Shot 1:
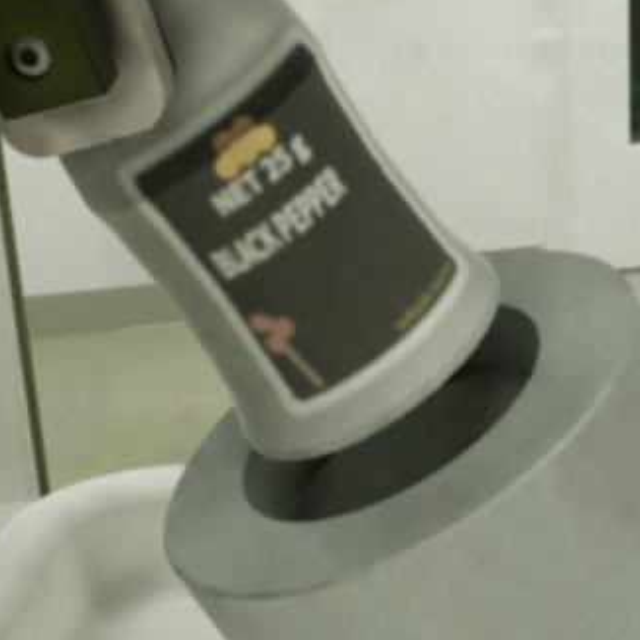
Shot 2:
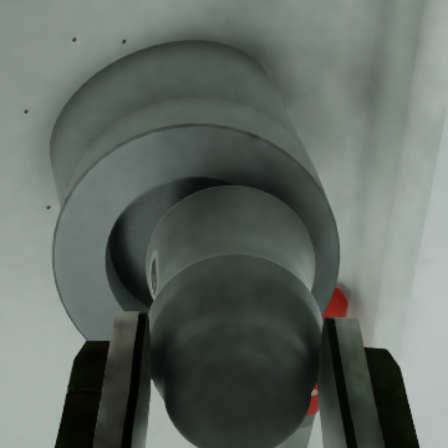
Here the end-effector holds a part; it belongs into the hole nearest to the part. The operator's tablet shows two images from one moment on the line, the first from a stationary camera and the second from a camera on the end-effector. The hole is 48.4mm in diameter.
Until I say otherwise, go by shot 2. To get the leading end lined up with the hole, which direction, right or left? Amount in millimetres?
8.8 mm left
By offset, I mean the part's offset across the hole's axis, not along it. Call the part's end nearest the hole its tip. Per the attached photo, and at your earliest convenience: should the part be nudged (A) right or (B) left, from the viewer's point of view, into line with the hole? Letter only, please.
B
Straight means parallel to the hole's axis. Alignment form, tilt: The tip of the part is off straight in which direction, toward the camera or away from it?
The tip is off straight by 4° away from the camera.
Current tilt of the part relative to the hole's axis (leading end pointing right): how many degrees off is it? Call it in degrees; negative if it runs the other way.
1
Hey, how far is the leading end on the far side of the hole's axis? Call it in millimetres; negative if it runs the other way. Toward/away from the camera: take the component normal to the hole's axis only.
-0.5
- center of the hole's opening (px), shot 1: [386, 406]
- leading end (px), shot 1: [373, 359]
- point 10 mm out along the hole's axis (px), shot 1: [352, 352]
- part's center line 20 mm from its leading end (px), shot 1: [298, 255]
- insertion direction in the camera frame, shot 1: [0.49, 0.76, 0.42]
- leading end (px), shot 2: [230, 264]
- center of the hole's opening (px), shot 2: [196, 262]
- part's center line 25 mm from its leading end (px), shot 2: [232, 303]
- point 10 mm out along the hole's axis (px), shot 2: [197, 279]
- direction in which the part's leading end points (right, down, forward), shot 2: [-0.01, -0.29, 0.96]
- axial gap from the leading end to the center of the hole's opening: 3.6 mm
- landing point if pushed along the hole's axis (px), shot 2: [229, 259]
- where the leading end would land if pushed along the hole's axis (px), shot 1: [384, 378]
